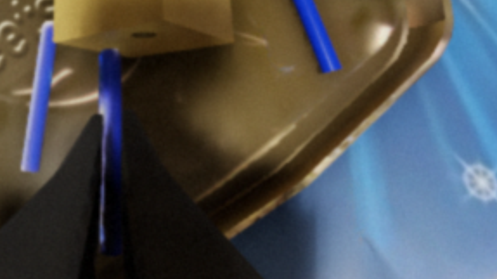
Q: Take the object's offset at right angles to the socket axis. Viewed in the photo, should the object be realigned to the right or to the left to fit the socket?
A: Right
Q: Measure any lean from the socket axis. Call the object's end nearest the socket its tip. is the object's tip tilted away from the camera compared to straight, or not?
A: no
